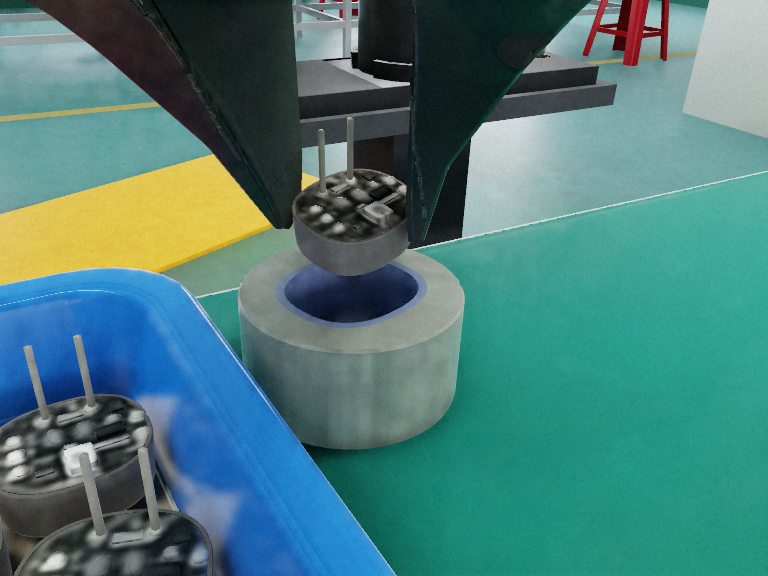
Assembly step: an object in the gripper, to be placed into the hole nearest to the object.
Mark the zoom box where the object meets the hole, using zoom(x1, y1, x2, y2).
zoom(170, 110, 450, 390)
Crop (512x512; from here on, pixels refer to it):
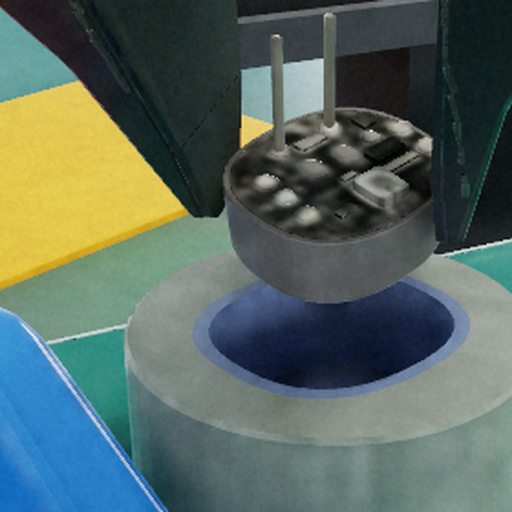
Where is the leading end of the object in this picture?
[338, 237]
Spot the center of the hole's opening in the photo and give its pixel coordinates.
[333, 324]
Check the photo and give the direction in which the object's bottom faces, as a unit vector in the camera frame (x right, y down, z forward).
[-0.03, 0.73, 0.68]
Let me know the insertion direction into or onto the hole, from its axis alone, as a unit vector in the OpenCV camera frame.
[-0.03, 0.87, 0.48]
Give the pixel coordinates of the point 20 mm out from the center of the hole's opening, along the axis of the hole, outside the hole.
[335, 170]
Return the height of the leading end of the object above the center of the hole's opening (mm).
6.1
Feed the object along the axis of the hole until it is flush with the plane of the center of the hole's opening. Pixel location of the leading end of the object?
[337, 279]
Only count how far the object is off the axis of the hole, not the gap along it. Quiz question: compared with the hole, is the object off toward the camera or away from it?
Away from it
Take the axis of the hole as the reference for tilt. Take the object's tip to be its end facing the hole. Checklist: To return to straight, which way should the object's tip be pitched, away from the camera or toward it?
The tip should be pitched 14° toward the camera.
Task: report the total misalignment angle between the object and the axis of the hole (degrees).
14
